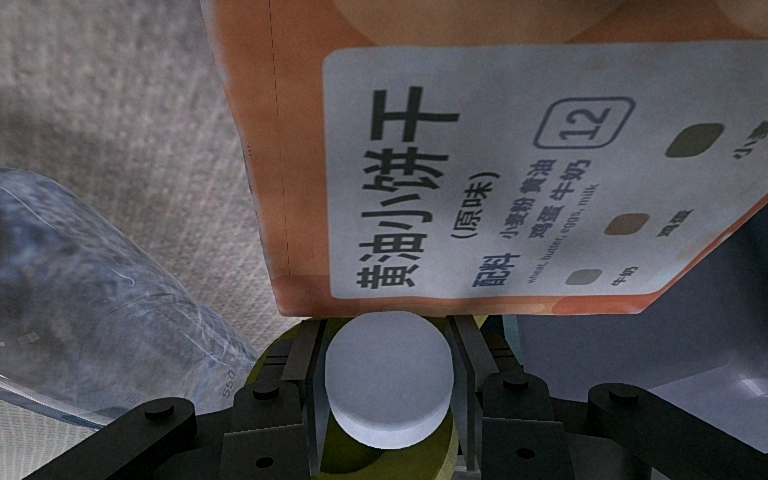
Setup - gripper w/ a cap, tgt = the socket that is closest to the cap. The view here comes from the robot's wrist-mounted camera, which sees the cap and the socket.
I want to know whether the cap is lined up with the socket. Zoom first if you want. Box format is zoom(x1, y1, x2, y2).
zoom(210, 100, 590, 480)
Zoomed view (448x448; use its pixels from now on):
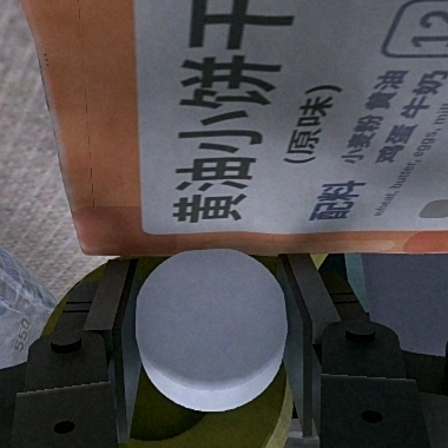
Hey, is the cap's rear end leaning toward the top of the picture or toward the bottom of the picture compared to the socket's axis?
Up
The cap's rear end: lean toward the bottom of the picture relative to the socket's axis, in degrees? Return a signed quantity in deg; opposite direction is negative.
-8
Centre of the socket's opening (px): (155, 367)
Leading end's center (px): (211, 341)
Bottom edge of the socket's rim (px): (152, 441)
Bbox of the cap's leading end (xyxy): [139, 277, 283, 413]
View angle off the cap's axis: 23°
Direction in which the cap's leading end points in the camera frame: [0.02, 0.61, 0.79]
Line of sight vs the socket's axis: 18°
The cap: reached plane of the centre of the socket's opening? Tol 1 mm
No
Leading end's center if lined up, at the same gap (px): (141, 353)
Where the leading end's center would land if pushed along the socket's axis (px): (219, 356)
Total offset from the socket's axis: 15.8 mm
